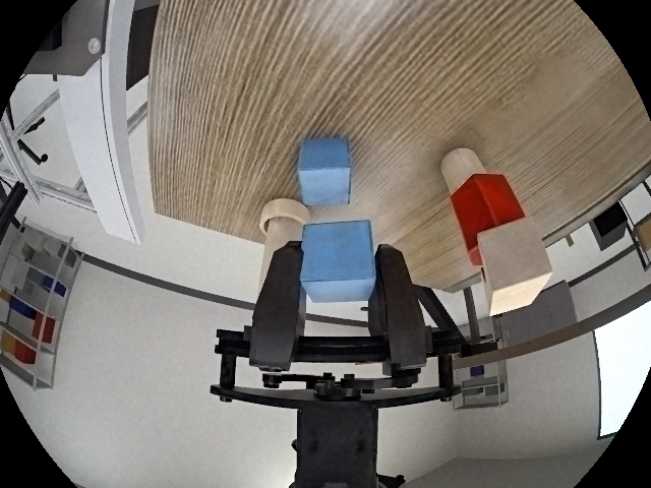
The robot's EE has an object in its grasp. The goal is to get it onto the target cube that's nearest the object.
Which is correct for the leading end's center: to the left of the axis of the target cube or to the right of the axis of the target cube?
Right

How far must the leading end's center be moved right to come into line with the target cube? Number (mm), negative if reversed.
-7.4

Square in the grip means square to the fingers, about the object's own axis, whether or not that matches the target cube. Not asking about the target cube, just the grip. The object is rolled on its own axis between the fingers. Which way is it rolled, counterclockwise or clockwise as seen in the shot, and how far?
Counterclockwise, 7°

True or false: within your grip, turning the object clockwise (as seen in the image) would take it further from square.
False

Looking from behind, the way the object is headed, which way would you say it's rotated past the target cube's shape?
Counterclockwise.

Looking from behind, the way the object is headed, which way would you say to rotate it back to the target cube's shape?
Clockwise.

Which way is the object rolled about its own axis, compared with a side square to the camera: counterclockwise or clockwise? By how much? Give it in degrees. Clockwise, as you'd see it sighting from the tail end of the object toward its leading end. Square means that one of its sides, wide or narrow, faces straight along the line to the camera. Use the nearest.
5 deg counterclockwise

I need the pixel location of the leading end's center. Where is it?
(339, 239)

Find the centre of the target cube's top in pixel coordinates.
(325, 188)

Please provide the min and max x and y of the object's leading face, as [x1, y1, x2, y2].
[302, 218, 370, 255]

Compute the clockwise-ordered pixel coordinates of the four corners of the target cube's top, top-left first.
(296, 168), (352, 167), (350, 205), (303, 206)

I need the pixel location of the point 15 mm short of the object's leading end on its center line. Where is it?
(339, 267)

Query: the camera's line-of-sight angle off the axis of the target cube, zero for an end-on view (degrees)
46

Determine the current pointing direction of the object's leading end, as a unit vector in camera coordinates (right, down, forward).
[0.02, -0.86, 0.51]

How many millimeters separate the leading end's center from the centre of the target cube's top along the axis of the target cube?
34.2 mm

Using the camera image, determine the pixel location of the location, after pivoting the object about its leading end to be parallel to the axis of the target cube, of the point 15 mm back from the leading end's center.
(339, 267)

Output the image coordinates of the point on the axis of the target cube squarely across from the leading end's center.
(324, 239)

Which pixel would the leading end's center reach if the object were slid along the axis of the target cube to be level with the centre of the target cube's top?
(338, 187)

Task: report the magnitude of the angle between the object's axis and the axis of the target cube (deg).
1
